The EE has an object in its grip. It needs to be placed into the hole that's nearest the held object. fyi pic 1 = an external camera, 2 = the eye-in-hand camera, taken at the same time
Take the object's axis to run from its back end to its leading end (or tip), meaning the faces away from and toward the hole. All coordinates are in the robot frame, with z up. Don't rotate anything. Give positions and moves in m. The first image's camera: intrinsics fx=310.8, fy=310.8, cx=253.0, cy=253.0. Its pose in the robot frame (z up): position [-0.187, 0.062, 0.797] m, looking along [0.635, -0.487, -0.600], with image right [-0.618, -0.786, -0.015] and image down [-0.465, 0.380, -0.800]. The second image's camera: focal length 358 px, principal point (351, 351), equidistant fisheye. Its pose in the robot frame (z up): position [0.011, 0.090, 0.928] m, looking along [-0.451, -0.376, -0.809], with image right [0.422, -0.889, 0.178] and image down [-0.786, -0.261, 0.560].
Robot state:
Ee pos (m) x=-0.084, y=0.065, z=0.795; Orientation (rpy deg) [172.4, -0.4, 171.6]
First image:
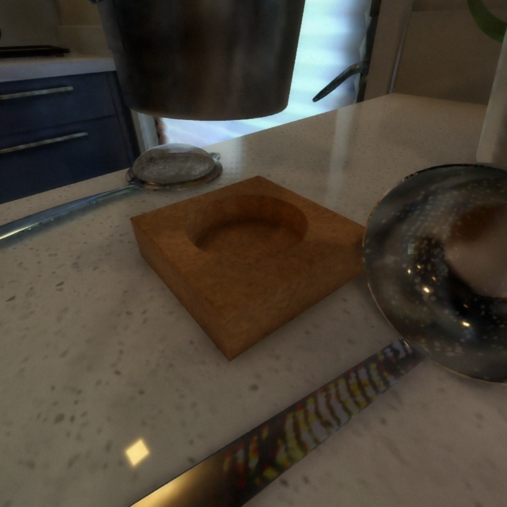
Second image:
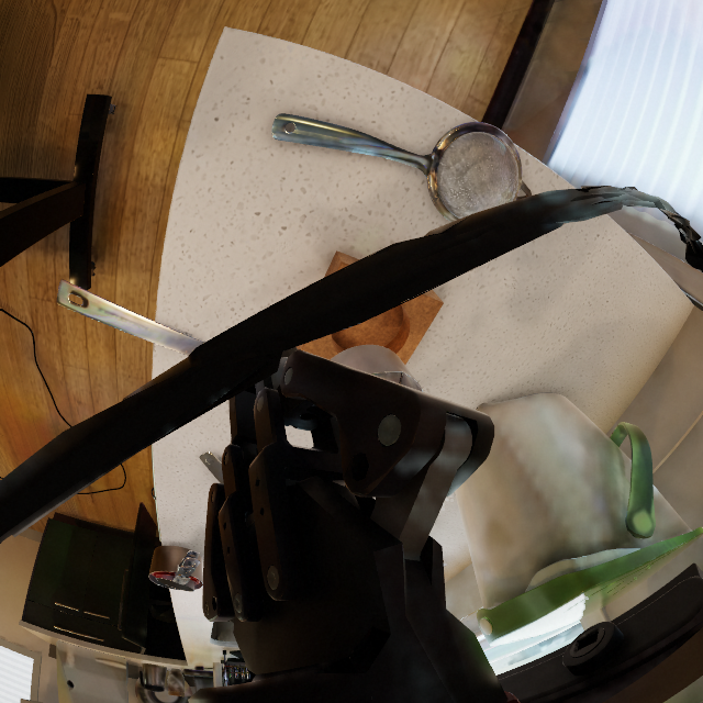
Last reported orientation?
[172.4, -0.4, 171.6]

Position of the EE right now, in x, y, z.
x=-0.084, y=0.065, z=0.795
